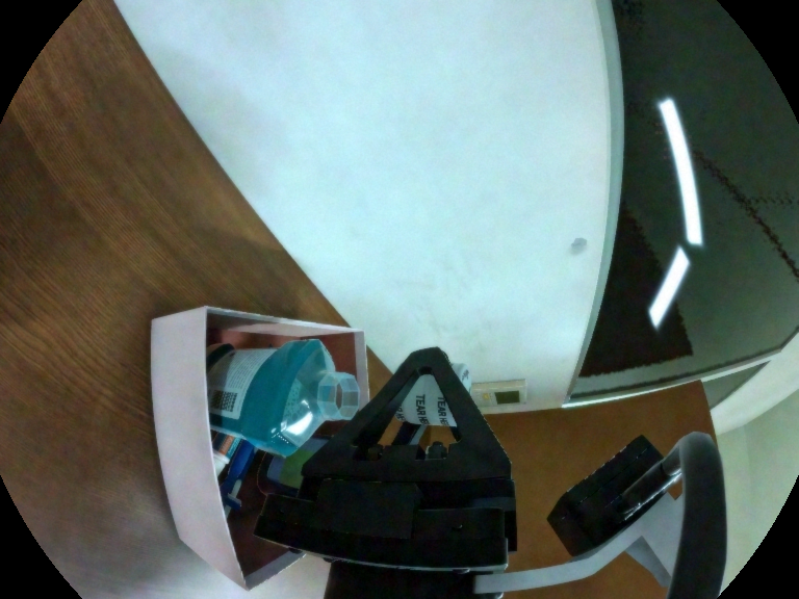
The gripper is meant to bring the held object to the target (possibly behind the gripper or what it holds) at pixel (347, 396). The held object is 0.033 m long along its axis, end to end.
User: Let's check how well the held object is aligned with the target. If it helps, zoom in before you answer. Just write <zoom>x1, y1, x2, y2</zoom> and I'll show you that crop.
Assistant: <zoom>300, 310, 470, 480</zoom>
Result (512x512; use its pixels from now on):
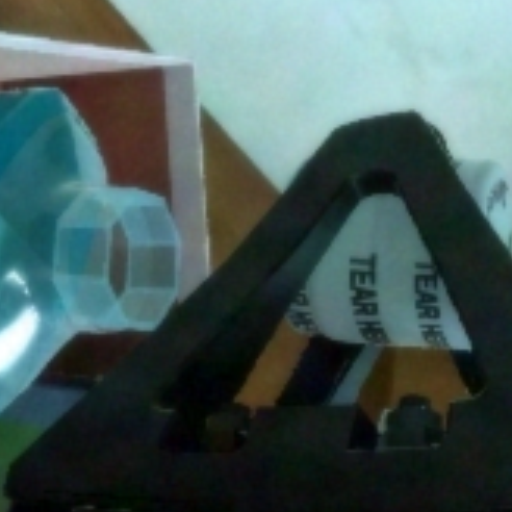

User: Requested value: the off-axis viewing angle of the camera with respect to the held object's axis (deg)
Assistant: 66°

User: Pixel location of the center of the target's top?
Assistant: (144, 261)

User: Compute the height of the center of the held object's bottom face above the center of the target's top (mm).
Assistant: 28.5 mm

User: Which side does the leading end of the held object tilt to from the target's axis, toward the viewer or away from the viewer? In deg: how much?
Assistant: Away, 3°

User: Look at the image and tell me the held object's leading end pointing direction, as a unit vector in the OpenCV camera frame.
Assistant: [-0.90, 0.05, 0.43]

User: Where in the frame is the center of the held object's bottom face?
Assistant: (310, 242)

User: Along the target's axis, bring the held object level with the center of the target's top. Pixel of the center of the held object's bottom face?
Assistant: (167, 242)

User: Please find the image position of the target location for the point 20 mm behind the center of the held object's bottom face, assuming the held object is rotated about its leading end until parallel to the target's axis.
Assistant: (423, 239)

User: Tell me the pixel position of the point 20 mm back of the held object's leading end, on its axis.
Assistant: (422, 251)

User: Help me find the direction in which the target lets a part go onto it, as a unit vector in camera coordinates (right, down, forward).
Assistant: [-0.92, 0.13, 0.36]

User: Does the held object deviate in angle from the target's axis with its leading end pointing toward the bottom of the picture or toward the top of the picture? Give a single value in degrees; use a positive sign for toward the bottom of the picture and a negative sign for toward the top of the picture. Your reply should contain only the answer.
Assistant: -5

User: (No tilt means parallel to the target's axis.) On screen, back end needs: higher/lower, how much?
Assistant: Higher, 5°

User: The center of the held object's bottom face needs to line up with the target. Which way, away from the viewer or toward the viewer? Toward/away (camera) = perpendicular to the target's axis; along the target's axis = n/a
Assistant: Toward

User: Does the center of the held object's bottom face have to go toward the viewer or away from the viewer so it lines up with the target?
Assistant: Toward

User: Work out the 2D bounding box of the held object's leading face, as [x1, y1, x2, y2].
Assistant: [268, 151, 345, 332]

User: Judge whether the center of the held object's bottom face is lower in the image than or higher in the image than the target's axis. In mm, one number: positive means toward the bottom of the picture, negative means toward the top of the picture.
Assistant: -3.5

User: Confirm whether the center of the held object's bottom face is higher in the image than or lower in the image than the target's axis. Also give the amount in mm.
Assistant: Higher, 3.5 mm
